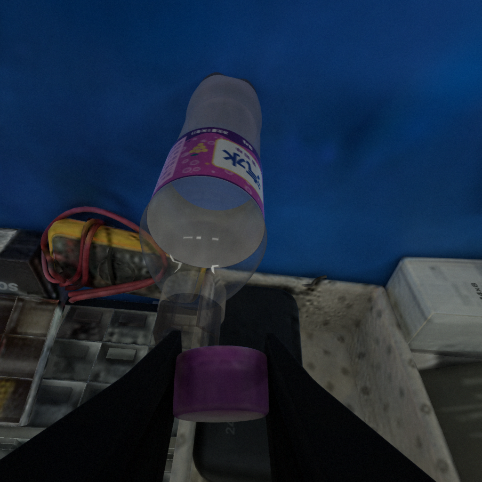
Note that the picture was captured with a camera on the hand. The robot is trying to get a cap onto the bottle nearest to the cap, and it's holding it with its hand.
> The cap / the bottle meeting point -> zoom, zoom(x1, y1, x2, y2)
zoom(90, 232, 340, 482)
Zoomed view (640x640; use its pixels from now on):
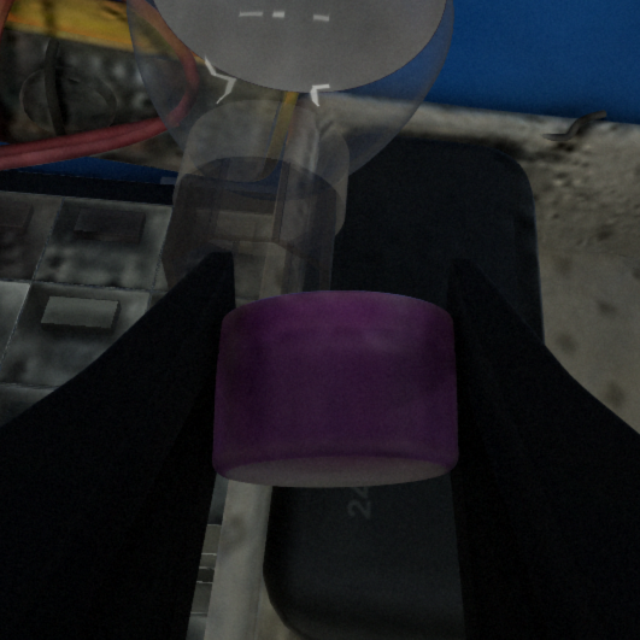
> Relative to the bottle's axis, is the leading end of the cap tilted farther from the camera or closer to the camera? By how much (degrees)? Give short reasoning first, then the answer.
If it were straight, the cap would be seen about 63° from end-on
It's seen about 75° from end-on
Its back end leans 75 - 63 = 12° farther from the camera, so its leading end points closer to the camera
Answer: closer, 12°
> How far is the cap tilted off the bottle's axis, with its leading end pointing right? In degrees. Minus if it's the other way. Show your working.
Leading end at (337, 325)
10 mm back along its center line: (337, 409)
If it were straight, that would be at (331, 404)
The difference has a component of 6.5 px right
At about 8.18 px/mm, that's 6.5 / 8.18 = 0.8 mm
Its back end leans asin(0.8 / 10) = 5° that way, so its leading end points left
Answer: -5
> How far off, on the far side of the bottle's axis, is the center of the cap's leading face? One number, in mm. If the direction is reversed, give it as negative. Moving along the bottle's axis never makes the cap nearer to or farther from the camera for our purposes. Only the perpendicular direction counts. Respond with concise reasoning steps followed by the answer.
Leading end at (337, 325), bottle at (247, 280)
Gap along the axis ≈ 8.3 mm
Pushed straight on, it lands at (342, 268)
Its miss has a component of 21.6 px closer to the camera
Scale that way ≈ 3.72 px/mm
Offset = 21.6 / 3.72 = 5.8 mm
Answer: -5.8
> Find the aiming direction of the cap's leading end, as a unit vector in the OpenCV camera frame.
[-0.02, -0.81, 0.58]
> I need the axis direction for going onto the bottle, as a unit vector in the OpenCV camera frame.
[0.03, -0.68, 0.73]
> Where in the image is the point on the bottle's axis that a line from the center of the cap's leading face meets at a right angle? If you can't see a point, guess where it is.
(238, 337)
